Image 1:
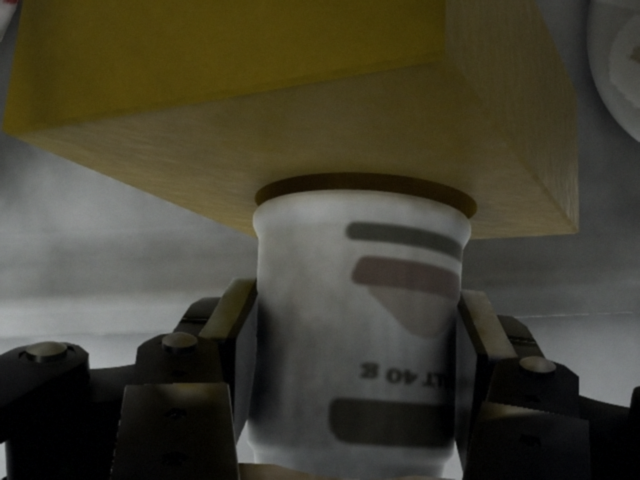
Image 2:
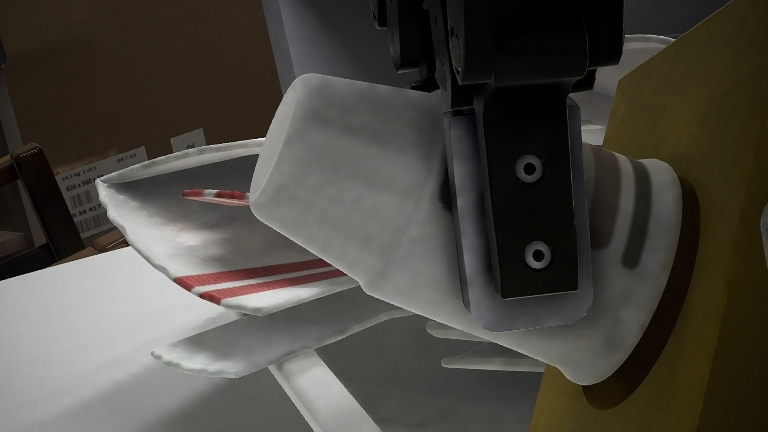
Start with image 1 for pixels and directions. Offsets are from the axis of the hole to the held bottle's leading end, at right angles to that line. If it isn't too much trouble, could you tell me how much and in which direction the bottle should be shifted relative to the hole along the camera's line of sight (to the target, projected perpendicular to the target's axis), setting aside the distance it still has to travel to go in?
2.2 mm away from the camera
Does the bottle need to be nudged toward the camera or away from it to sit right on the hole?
Away from it
